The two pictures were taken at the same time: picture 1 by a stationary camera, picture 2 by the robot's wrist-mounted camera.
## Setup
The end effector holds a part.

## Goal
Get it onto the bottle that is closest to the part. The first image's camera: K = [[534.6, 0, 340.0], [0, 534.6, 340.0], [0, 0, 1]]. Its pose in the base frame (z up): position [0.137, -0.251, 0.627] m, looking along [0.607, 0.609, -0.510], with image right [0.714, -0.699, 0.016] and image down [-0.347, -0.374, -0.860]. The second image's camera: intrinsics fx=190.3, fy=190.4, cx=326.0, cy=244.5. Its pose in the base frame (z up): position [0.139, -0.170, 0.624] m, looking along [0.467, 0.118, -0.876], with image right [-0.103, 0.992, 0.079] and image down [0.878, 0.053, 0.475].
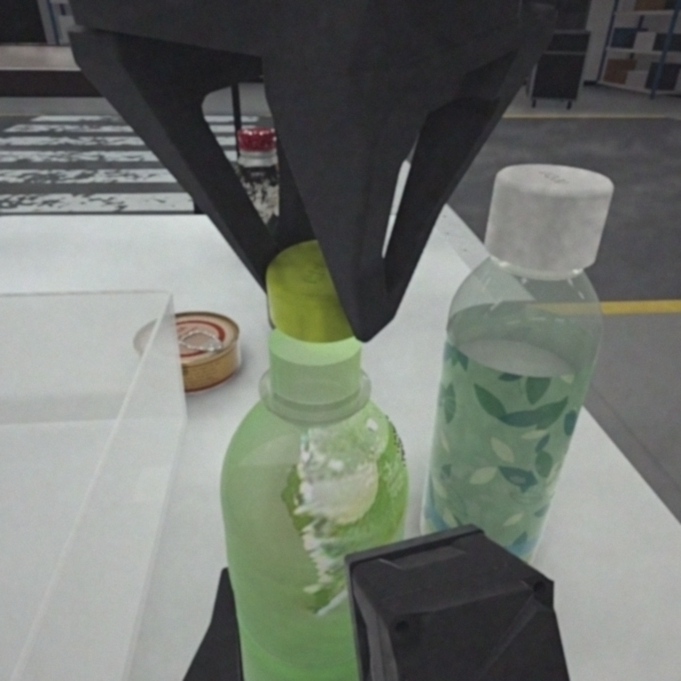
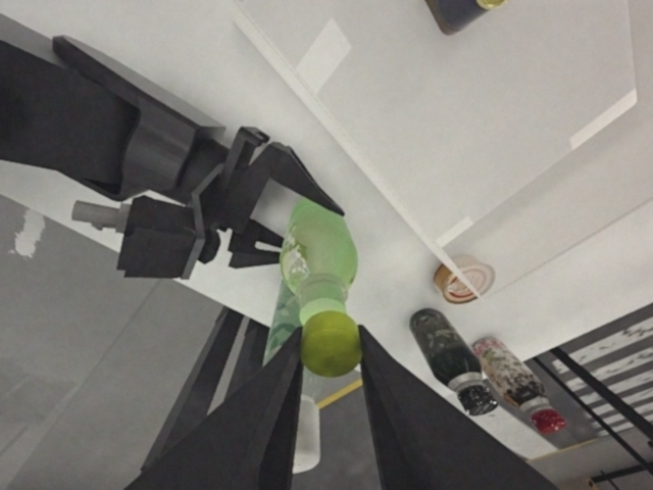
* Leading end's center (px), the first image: (324, 307)
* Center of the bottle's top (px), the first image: (315, 339)
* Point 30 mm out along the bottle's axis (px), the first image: (314, 234)
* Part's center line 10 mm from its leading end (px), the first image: (322, 278)
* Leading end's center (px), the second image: (330, 334)
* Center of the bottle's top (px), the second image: (323, 316)
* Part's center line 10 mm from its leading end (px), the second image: (330, 349)
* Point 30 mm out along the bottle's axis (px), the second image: (328, 375)
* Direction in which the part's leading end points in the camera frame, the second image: [0.01, -0.33, 0.95]
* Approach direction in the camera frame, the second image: [-0.08, -0.48, 0.88]
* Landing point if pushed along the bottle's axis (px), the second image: (329, 325)
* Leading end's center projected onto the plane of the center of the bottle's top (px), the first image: (324, 325)
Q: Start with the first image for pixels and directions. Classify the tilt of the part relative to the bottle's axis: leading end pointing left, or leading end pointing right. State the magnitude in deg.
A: 2 deg right
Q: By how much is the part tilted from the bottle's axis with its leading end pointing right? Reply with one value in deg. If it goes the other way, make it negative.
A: 2
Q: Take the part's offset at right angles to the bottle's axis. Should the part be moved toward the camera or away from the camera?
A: toward the camera
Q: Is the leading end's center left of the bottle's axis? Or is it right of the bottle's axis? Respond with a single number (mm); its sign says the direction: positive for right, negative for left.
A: 2.5
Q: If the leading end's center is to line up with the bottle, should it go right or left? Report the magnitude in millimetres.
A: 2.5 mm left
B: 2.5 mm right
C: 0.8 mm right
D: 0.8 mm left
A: A
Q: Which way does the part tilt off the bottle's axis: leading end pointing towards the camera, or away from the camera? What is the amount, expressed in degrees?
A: 10 deg away
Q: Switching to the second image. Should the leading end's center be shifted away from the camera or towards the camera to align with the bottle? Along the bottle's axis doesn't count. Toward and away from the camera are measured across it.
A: Towards
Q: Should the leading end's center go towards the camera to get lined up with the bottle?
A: Yes
